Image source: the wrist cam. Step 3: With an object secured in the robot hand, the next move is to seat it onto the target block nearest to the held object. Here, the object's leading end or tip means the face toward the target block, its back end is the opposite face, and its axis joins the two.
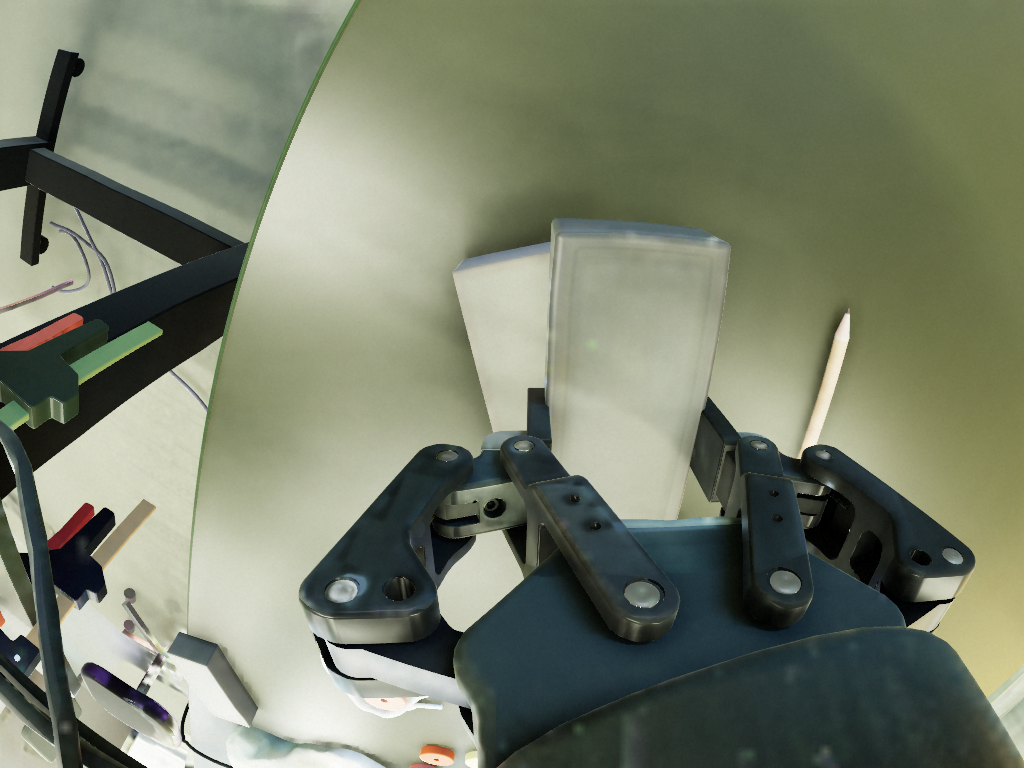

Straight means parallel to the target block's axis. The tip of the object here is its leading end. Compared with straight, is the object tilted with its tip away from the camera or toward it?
It's tilted with its tip toward the camera.

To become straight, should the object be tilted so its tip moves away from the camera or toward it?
It should be tilted so its tip moves away from the camera.

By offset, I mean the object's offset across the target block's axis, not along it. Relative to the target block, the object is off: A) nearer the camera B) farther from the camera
A

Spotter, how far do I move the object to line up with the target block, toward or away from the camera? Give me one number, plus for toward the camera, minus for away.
-11.1 mm

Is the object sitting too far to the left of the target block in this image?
No

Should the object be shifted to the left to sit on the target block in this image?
Yes

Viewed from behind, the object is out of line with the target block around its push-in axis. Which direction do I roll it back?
Counterclockwise
